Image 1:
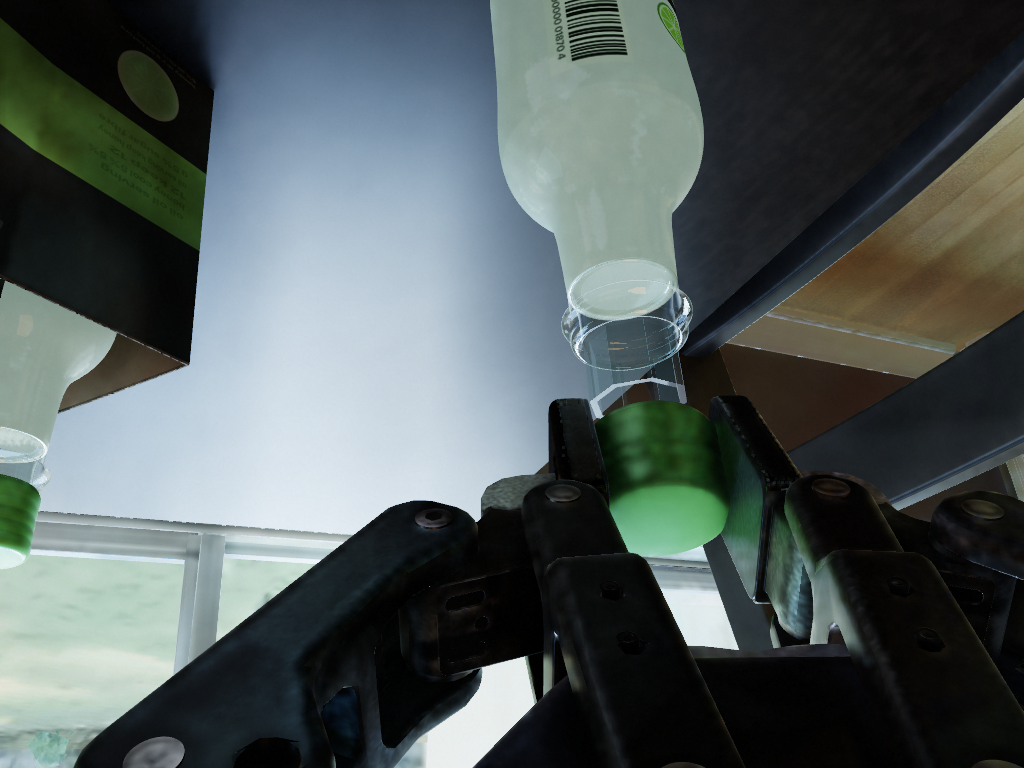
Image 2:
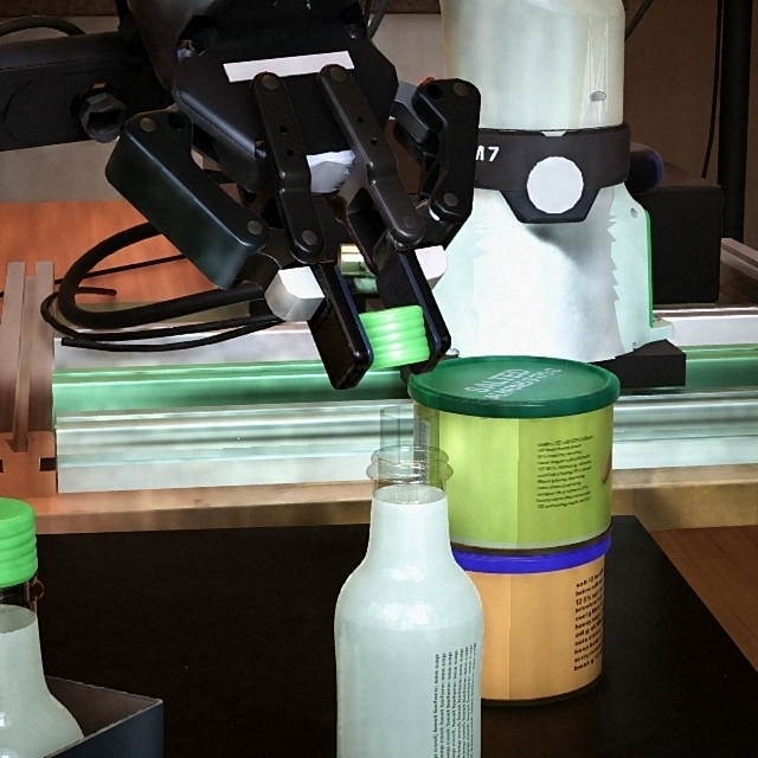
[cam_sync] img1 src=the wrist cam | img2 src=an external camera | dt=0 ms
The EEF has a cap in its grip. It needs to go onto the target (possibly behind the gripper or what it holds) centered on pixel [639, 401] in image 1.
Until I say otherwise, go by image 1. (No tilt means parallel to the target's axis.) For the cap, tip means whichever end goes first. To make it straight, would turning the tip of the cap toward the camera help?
Yes

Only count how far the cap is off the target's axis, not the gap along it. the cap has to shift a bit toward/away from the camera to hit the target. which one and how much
away, 9.8 mm

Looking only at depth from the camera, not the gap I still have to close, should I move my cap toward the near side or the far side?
Toward the far side.

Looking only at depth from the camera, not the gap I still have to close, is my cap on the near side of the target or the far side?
It's on the near side.

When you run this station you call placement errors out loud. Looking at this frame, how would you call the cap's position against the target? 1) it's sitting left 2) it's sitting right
2

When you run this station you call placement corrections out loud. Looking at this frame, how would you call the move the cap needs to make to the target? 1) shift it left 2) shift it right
1
